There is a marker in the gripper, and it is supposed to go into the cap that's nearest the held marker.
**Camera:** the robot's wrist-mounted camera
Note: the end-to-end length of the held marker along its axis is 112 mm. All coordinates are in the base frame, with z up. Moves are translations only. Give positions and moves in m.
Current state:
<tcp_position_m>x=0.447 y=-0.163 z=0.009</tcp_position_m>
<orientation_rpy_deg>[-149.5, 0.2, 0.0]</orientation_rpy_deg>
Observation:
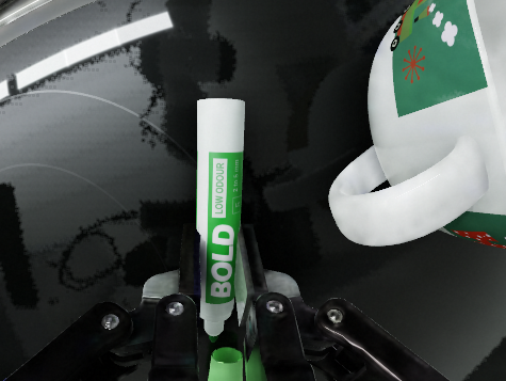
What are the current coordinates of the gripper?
x=0.447 y=-0.163 z=0.009
